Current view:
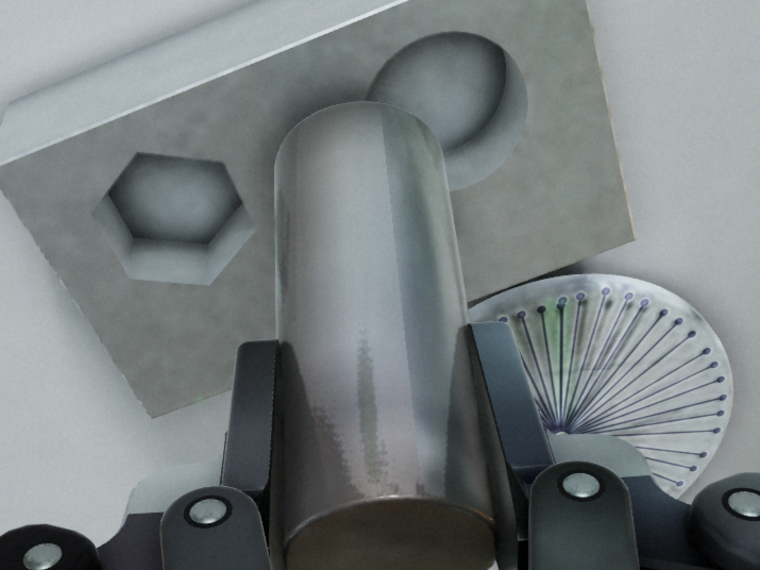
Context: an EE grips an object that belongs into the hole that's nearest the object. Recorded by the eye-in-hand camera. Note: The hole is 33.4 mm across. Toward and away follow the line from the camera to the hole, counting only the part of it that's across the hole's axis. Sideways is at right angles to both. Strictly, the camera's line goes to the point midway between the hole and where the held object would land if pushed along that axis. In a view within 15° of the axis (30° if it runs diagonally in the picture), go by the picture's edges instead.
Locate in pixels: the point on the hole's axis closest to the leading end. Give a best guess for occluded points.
[457, 140]
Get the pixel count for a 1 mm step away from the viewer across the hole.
4.7
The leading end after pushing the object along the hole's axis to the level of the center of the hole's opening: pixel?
[351, 143]
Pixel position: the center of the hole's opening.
[445, 116]
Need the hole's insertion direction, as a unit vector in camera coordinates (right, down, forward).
[-0.13, -0.61, 0.78]
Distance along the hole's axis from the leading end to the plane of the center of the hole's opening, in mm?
12 mm
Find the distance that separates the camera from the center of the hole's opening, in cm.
20.8 cm
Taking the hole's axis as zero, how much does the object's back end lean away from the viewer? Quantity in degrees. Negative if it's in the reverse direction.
13
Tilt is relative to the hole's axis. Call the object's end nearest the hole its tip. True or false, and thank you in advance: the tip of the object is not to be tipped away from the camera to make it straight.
False
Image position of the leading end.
[359, 168]
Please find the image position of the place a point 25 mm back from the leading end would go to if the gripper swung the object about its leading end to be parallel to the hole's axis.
[378, 233]
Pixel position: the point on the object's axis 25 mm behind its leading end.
[367, 265]
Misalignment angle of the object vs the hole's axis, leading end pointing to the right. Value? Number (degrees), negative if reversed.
9
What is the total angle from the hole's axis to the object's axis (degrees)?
16
